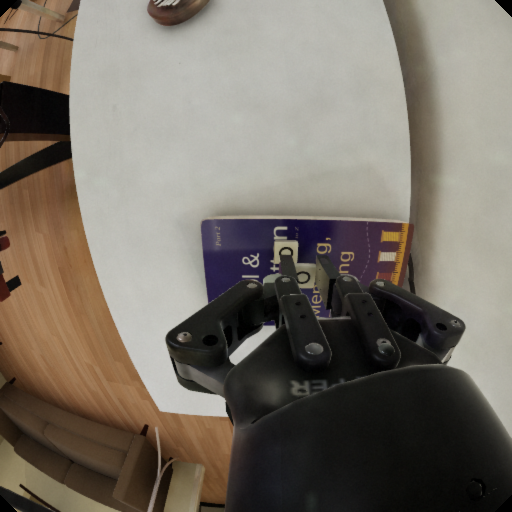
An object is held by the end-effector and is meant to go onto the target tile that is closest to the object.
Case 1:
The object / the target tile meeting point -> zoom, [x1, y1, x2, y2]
[260, 220, 360, 320]
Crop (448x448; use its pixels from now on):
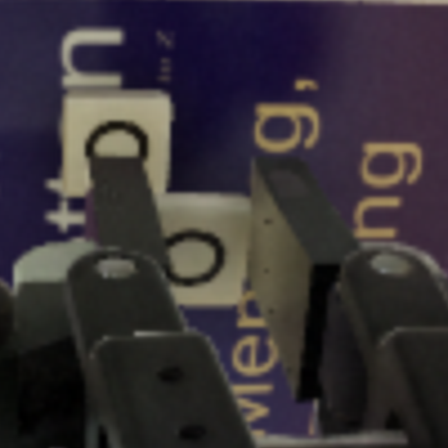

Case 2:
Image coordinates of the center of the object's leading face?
[187, 244]

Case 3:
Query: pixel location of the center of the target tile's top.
[117, 148]

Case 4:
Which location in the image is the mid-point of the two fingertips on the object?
[191, 215]

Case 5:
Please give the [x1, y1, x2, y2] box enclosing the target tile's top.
[62, 96, 173, 198]

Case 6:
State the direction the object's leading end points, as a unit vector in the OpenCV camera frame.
[0.03, -0.46, 0.89]

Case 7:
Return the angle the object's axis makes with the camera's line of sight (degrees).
33

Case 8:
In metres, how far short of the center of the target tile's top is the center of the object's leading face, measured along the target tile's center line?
0.023 m

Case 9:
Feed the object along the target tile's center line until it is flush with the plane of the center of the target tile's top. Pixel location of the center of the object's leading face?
[168, 192]

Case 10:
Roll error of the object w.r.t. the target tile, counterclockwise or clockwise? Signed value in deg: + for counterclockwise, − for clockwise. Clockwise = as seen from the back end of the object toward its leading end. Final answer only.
-1

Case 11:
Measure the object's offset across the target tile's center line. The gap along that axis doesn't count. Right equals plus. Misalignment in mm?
6 mm

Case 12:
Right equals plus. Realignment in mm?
-6 mm

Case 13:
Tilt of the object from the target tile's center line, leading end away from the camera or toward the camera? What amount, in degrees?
Hard to tell from this view: somewhere between 10 deg toward and 18 deg away. A closer look or another angle would help.

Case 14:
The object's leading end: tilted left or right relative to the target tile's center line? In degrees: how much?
Unclear from this view: somewhere between 11 deg left and 18 deg right. A closer look or another angle would help.

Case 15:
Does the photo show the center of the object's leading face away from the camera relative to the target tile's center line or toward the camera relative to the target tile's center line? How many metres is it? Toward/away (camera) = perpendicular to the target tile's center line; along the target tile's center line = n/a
0.011 m away

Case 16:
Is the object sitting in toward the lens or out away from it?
out

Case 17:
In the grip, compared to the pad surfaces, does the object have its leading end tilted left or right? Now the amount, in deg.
Hard to tell from this view: probably between 24 deg left and 16 deg right. A closer look or another angle would help.

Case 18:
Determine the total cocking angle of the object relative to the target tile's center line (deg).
7
